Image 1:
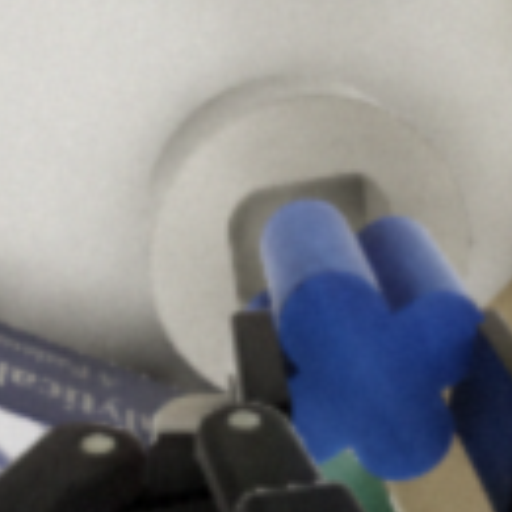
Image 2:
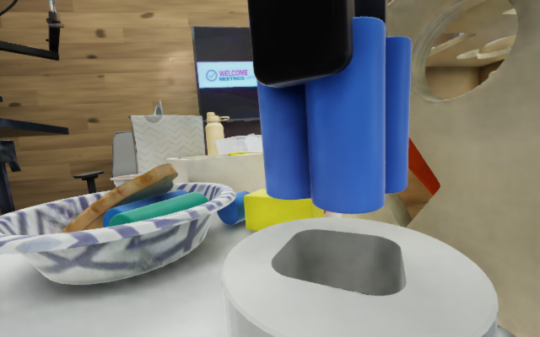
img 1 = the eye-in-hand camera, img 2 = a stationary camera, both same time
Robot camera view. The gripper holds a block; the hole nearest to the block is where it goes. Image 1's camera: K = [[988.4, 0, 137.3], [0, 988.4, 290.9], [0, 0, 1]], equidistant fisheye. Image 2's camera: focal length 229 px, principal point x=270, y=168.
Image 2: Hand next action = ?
Swing the block's tail end 5° away from the camera, pivoting on its leading end. Twist it 20° counterclockwise, as seen from its tail end. Move the block 1 mm towards the camera. Then guide it straight in.

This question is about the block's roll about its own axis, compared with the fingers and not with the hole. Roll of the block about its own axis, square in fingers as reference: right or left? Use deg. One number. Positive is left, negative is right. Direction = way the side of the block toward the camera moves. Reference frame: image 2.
11

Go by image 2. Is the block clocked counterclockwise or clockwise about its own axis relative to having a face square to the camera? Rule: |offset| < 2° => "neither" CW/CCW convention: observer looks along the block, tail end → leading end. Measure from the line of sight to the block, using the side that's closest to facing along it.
Clockwise
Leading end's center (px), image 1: x=337, y=291
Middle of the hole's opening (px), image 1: x=314, y=260
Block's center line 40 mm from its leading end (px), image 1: x=371, y=382
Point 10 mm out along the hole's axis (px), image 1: x=324, y=275
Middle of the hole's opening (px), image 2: x=337, y=252
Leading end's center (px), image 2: x=334, y=188
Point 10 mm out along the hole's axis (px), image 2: x=336, y=223
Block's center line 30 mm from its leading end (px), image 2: x=330, y=90
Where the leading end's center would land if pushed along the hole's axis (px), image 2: x=336, y=252
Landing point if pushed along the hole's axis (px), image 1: x=316, y=259
